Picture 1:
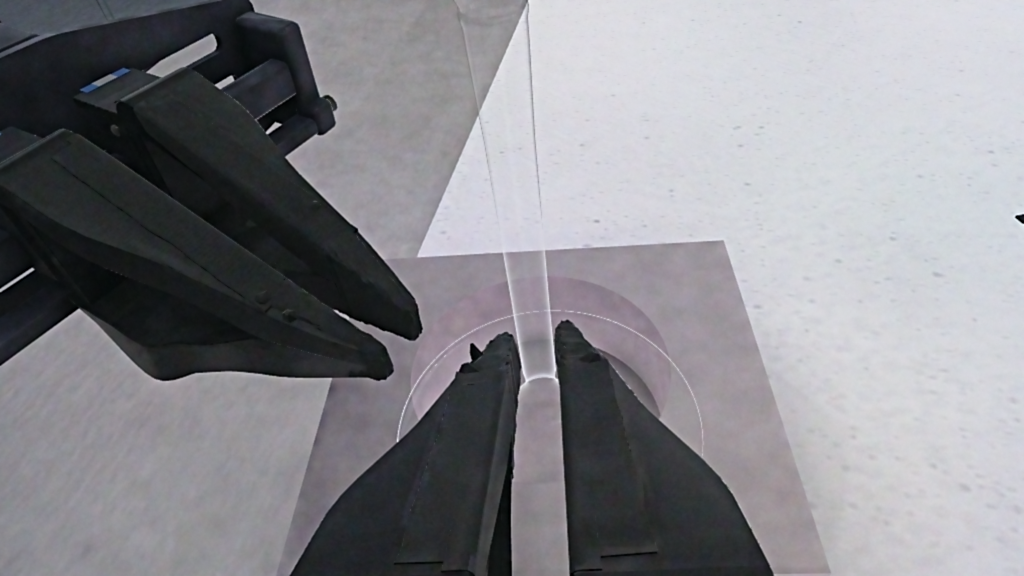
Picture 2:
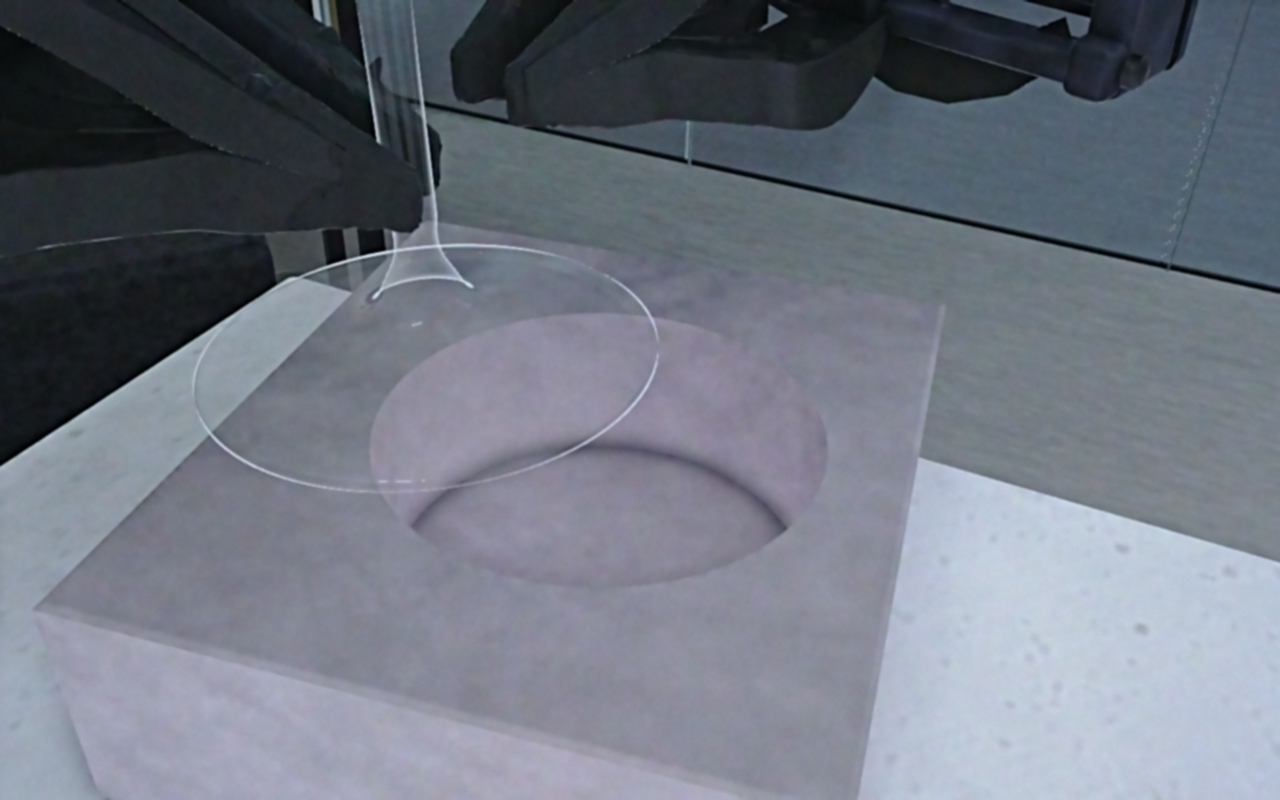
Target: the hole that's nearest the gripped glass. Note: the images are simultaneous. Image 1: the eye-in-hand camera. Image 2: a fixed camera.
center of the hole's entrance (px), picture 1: [538, 364]
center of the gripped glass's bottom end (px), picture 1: [546, 429]
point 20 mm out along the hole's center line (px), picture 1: [533, 320]
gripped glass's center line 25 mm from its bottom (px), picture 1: [540, 373]
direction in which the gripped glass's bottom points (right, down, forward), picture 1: [0.09, 0.68, 0.73]
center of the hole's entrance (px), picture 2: [600, 429]
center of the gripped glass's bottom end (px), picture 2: [431, 357]
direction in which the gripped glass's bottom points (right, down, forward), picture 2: [0.02, 0.83, 0.56]
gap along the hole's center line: 10.2 mm
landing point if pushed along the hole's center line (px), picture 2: [436, 406]
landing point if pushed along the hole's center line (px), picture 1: [549, 450]
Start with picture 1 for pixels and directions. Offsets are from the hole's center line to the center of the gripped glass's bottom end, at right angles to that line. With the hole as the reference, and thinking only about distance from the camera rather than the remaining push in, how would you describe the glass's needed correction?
Further from the camera
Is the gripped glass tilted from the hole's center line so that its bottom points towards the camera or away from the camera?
away
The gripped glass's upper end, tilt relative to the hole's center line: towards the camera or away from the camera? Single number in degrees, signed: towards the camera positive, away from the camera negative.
2.8
